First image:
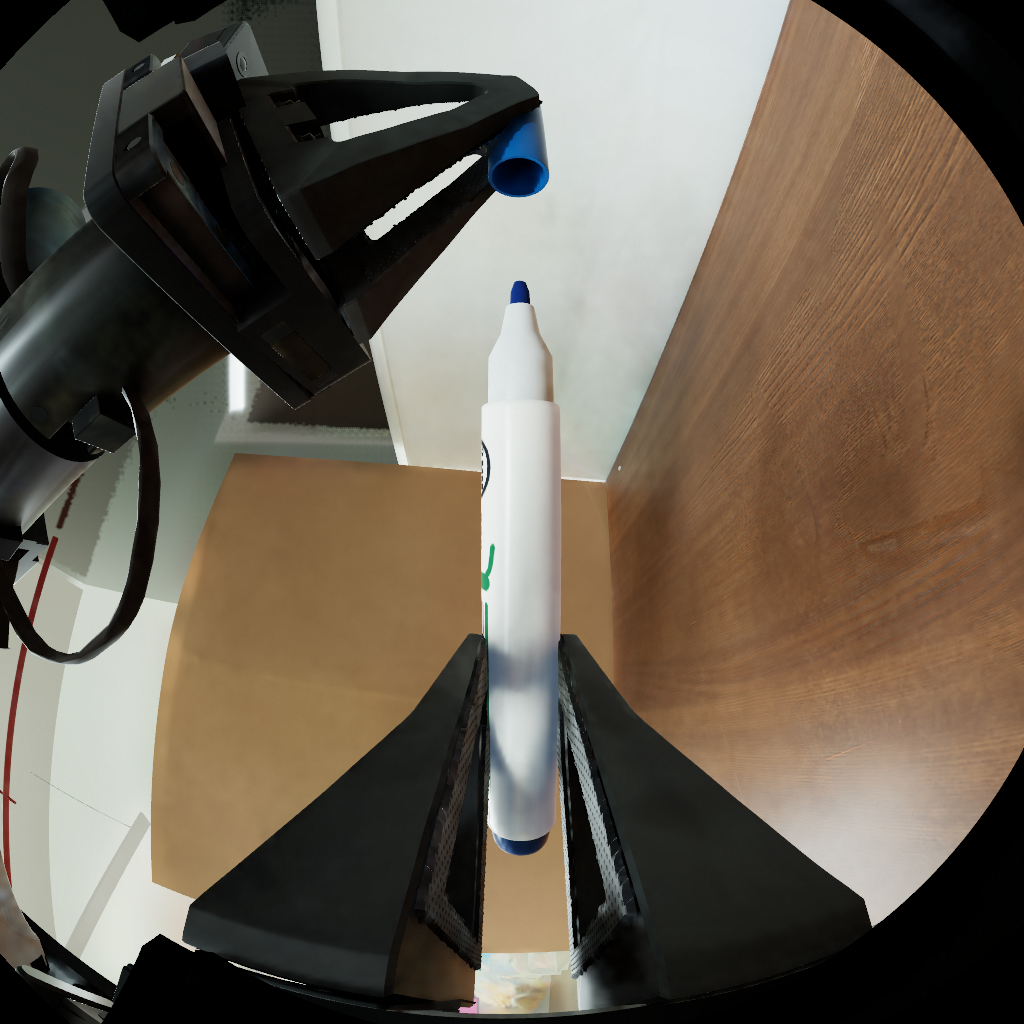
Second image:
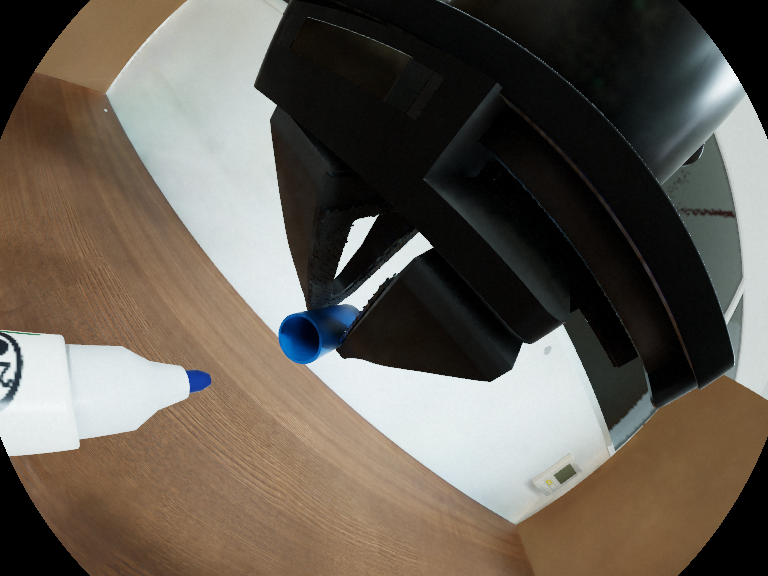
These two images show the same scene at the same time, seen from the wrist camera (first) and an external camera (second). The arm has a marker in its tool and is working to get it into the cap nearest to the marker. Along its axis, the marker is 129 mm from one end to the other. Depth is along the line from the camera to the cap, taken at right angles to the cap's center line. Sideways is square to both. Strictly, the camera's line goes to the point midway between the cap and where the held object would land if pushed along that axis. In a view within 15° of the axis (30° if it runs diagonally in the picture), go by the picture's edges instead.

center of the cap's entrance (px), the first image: [518, 177]
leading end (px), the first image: [519, 280]
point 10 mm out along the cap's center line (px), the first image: [519, 202]
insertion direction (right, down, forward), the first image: [-0.01, -0.99, 0.14]
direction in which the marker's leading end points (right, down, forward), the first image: [0.00, -1.00, -0.05]
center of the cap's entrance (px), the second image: [299, 339]
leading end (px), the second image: [210, 378]
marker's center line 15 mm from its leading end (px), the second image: [138, 387]
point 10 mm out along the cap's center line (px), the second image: [279, 346]
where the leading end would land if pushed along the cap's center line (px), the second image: [303, 342]
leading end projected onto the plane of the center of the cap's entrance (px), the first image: [517, 172]

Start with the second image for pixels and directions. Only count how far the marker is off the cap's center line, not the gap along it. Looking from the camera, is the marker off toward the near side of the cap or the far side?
Near side

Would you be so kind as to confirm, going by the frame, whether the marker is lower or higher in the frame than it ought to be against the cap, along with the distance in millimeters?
Lower, 1.4 mm

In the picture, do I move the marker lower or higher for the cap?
Move it higher in the picture.

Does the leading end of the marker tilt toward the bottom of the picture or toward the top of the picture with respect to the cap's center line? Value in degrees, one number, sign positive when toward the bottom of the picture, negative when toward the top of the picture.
10

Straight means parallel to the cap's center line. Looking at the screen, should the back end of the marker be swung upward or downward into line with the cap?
downward

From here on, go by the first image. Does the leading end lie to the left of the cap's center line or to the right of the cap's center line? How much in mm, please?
left, 0.3 mm
